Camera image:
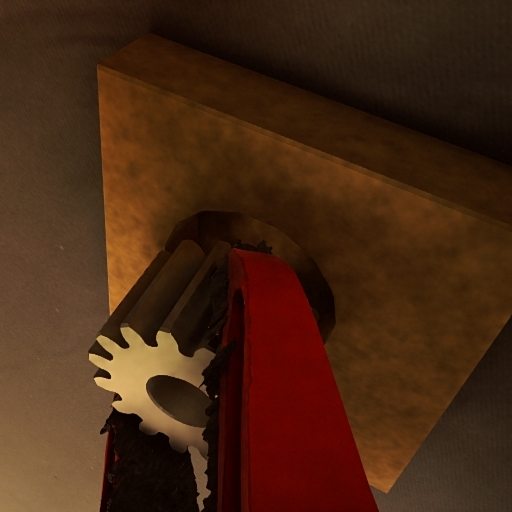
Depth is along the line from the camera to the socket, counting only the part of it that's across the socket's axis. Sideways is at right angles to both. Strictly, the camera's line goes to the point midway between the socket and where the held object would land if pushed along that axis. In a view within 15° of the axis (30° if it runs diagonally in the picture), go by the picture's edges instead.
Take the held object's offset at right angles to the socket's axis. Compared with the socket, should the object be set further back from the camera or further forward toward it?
Further forward
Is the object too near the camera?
No
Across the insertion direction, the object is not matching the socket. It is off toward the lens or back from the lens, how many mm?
Back from the lens, 3.5 mm.
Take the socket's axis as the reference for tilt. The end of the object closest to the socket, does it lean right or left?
It leans left.
